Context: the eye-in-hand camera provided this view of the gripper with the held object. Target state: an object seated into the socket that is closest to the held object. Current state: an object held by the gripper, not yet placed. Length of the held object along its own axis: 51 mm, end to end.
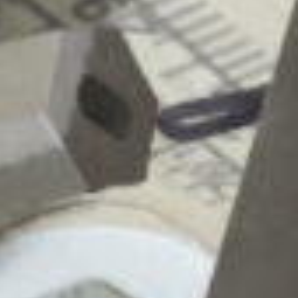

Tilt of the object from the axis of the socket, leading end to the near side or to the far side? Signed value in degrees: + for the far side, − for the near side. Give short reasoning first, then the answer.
Leading end at x=158, y=129
10 mm back along its center line: x=261, y=104
If it were straight, that would be at x=256, y=110
The difference has a component of 7.4 px to the far side
At about 6.55 px/mm, that's 7.4 / 6.55 = 1.1 mm
Its back end leans asin(1.1 / 10) = 6° that way, so its leading end points to the near side
So: -6

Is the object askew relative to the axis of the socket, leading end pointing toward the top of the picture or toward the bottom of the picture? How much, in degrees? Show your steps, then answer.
Leading end at x=158, y=129
10 mm back along its center line: x=261, y=104
If it were straight, that would be at x=256, y=110
The difference has a component of 5.2 px toward the top of the picture
At about 12.2 px/mm, that's 5.2 / 12.2 = 0.4 mm
Its back end leans asin(0.4 / 10) = 2° that way, so its leading end points toward the bottom of the picture
So: down, 2°

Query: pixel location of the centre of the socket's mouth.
x=105, y=107

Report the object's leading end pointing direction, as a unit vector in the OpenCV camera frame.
[-0.88, 0.22, 0.43]

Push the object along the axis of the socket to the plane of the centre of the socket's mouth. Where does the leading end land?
x=122, y=137

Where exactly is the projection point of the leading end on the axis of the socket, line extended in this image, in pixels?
x=141, y=99
